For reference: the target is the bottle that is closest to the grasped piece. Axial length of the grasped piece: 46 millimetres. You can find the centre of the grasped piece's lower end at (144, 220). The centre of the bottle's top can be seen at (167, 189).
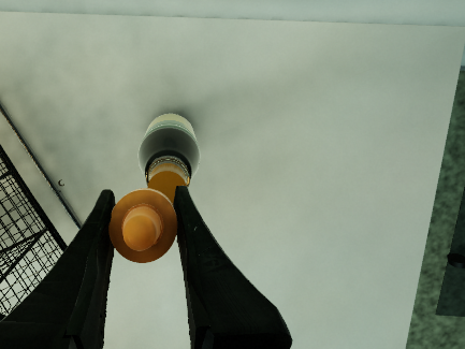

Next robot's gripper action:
Swing the grasped piece's back end 25 deg away from the viewer, pivoting on its leading end. Shift the grasped piece 10 mm to the right. Then push it straight on.
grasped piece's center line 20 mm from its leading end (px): (143, 225)
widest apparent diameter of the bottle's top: 39 px
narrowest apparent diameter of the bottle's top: 37 px
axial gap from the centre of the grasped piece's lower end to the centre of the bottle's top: 41 mm
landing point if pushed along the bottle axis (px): (151, 186)
